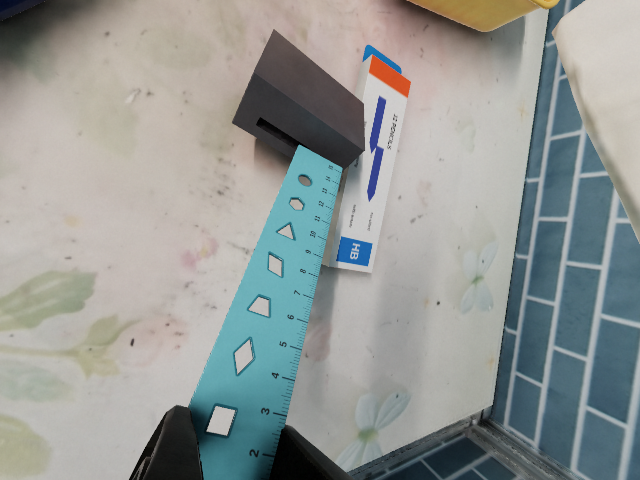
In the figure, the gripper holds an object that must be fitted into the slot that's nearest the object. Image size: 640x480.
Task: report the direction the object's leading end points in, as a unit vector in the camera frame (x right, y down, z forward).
[0.19, -0.80, 0.57]
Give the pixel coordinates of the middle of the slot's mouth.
[283, 137]
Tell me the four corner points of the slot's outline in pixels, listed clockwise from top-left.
[259, 116], [310, 148], [304, 155], [255, 124]
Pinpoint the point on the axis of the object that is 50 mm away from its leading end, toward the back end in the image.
[300, 220]
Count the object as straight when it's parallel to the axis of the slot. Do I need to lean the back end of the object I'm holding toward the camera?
No.
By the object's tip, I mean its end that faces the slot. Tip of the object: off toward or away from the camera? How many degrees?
Away, 2°
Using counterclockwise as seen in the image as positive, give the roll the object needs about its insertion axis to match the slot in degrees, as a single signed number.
-10
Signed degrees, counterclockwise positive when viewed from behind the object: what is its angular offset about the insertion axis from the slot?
+10
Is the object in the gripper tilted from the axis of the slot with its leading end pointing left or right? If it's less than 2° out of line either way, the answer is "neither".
Right
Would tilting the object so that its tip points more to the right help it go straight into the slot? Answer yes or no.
no
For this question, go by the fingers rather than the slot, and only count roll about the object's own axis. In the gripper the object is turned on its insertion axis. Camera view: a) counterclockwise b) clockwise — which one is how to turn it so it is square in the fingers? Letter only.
b
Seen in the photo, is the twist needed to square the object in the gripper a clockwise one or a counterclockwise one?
It's a clockwise twist.
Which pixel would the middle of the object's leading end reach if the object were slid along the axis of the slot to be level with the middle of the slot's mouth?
[322, 145]
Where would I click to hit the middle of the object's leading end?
[320, 157]
